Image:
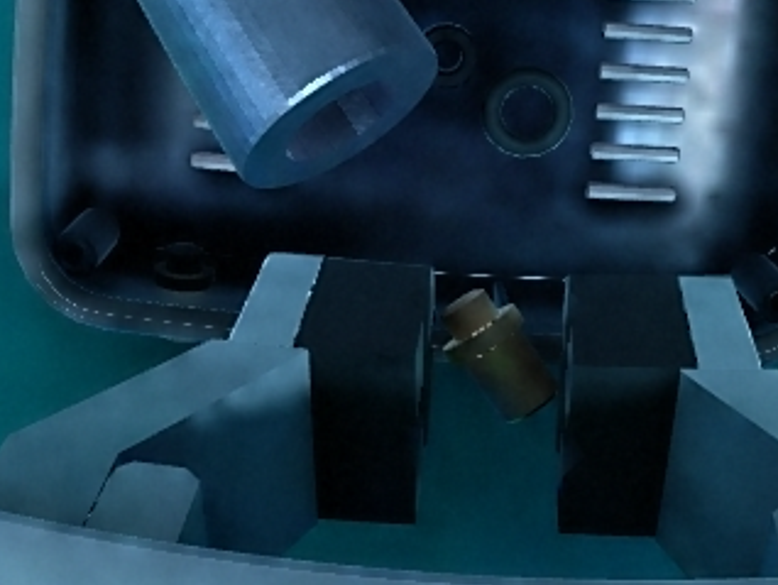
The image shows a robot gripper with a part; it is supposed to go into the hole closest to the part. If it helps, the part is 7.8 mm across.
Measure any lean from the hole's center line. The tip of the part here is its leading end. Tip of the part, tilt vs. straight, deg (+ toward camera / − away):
14°
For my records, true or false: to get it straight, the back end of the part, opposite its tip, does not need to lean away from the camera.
True
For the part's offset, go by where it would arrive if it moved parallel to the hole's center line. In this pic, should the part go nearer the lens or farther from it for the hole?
Nearer
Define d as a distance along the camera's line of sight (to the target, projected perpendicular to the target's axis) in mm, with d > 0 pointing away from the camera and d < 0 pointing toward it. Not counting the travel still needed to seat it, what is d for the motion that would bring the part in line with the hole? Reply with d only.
-1.7
